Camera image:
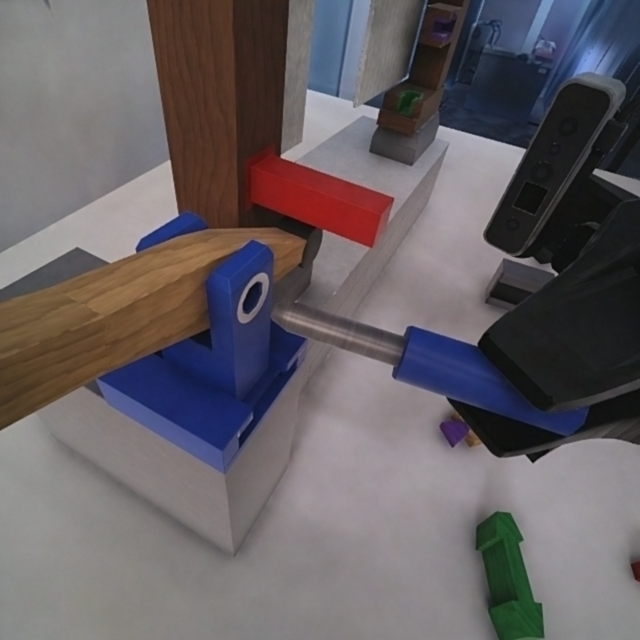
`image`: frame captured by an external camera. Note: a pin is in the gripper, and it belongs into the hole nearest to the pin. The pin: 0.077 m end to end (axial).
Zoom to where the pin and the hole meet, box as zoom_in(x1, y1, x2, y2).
zoom_in(190, 230, 390, 430)
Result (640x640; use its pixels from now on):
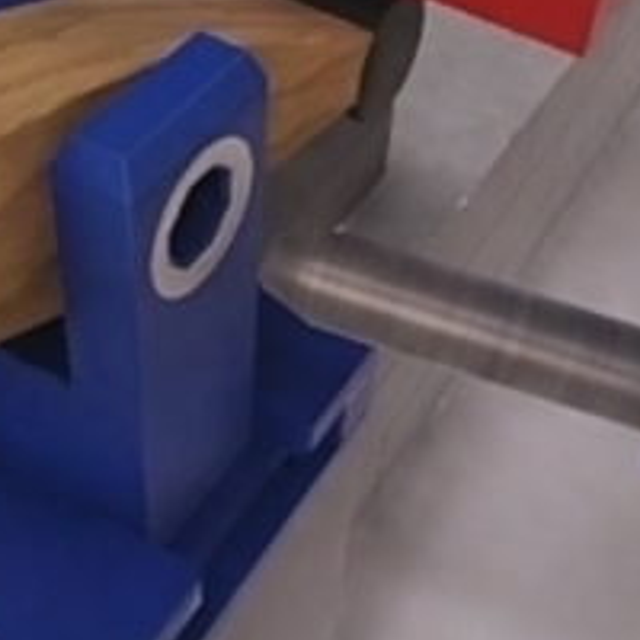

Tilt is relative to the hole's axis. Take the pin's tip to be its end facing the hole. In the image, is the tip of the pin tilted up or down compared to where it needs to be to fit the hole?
down

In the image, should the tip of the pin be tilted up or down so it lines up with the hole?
up

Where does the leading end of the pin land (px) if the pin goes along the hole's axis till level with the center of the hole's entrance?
(186, 219)

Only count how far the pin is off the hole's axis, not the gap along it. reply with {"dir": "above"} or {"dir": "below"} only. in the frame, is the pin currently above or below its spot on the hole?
{"dir": "below"}

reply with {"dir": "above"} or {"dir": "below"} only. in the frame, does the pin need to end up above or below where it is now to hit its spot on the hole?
{"dir": "above"}

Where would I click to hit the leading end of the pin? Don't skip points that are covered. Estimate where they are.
(268, 259)

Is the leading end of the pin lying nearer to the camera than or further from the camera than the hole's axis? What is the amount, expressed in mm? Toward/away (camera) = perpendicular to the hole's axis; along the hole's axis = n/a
3.0 mm nearer

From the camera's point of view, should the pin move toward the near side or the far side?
Toward the far side.

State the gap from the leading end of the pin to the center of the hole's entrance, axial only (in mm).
8.0

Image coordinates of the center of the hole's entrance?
(203, 217)

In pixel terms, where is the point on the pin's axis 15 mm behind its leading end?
(443, 315)

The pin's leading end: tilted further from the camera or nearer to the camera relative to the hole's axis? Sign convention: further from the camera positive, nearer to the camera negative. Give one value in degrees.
-8

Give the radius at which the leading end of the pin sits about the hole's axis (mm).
3.1
